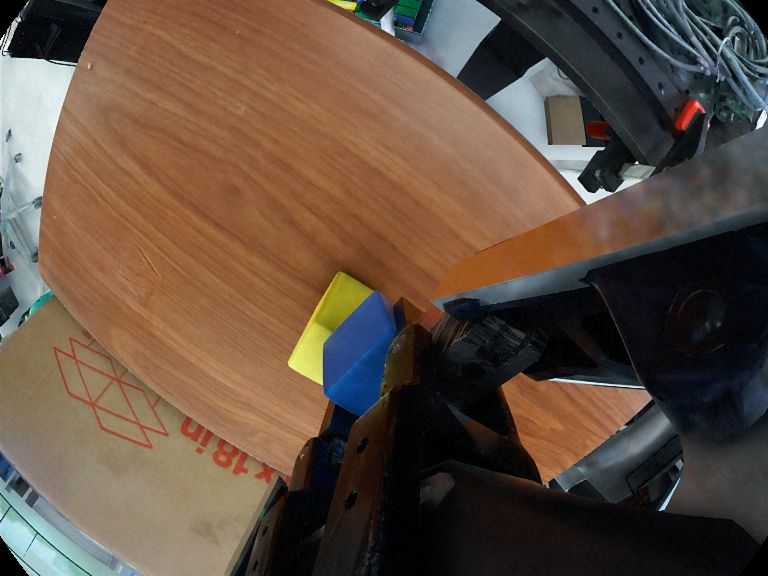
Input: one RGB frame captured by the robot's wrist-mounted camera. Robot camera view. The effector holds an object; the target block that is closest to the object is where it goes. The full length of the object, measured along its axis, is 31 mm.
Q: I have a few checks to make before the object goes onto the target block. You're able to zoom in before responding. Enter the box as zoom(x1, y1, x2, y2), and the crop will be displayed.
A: zoom(220, 140, 580, 500)
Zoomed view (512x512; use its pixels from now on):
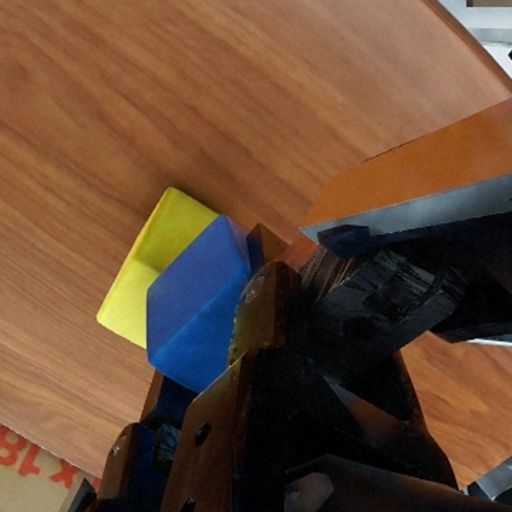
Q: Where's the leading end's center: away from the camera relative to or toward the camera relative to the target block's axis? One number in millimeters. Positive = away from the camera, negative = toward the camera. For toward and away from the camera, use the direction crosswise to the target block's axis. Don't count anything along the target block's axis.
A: -20
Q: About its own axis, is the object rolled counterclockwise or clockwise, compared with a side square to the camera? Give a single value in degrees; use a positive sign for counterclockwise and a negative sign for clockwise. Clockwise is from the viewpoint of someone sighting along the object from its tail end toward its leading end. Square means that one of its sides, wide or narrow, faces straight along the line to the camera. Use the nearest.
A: 32
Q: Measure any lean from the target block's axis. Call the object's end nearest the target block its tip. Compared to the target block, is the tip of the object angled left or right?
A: Left.
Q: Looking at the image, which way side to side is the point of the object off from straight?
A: Left
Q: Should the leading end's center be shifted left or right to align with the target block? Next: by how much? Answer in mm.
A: left, 17 mm
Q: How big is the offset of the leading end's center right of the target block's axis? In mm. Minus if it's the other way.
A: 17
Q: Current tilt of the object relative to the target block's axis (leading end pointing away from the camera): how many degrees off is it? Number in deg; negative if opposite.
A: 5
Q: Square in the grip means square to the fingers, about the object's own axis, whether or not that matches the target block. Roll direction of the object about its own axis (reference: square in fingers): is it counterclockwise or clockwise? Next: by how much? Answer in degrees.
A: clockwise, 8°
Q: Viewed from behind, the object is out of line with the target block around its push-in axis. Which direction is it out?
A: Clockwise
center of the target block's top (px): [153, 315]
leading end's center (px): [222, 283]
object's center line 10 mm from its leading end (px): [228, 303]
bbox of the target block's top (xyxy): [93, 257, 220, 365]
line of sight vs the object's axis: 32°
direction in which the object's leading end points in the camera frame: [-0.17, -0.36, 0.92]
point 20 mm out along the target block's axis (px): [138, 360]
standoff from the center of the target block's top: 4 mm
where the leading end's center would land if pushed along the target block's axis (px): [224, 274]
